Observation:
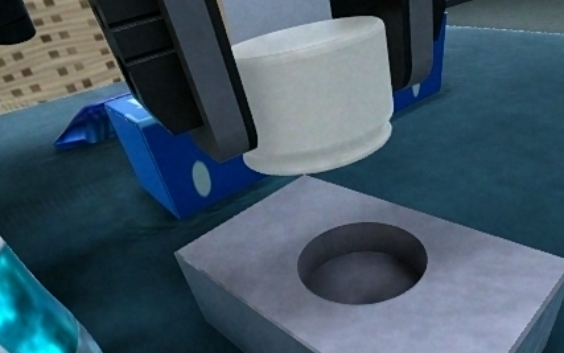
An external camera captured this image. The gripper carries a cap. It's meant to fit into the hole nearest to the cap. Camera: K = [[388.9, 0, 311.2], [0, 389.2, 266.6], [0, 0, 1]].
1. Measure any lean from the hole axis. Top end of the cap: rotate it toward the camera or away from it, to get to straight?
Toward
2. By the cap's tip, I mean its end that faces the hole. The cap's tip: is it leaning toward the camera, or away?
toward
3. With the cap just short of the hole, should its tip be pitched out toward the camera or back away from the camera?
Back away from the camera
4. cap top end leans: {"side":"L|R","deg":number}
{"side":"L","deg":2.4}
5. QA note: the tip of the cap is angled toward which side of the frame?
Right
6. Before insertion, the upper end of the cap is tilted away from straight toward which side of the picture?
Left
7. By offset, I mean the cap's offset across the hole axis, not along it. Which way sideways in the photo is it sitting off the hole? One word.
left
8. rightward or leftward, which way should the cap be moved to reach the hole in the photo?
rightward
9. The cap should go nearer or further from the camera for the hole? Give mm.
Further, 2.2 mm.
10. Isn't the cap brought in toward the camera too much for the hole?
Yes
